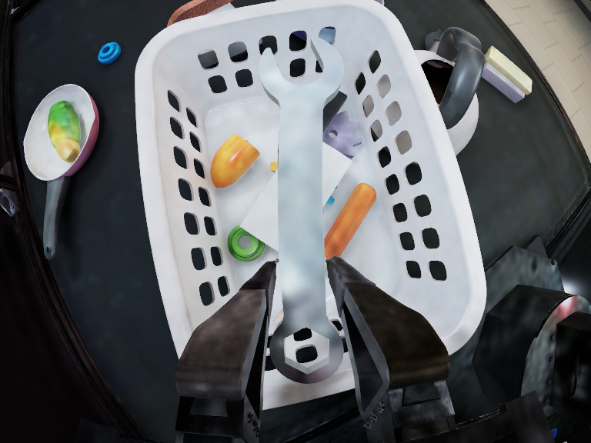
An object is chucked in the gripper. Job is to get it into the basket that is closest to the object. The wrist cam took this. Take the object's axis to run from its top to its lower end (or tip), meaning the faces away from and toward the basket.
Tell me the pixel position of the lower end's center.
(308,203)
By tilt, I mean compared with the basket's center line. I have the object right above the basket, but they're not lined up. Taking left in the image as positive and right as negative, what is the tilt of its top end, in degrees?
4°
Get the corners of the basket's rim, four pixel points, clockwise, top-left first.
(152,45), (373,5), (473,324), (213,396)
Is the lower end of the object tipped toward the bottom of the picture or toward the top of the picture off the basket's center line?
Up
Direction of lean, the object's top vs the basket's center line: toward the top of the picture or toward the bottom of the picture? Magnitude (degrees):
4° down
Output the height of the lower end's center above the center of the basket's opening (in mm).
19.0
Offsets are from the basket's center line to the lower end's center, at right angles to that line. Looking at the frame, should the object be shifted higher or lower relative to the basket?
Higher
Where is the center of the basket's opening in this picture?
(305,166)
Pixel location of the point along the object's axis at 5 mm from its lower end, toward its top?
(308,202)
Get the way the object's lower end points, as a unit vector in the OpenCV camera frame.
[0.03, 0.02, 1.00]
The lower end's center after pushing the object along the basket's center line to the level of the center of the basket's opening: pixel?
(306,208)
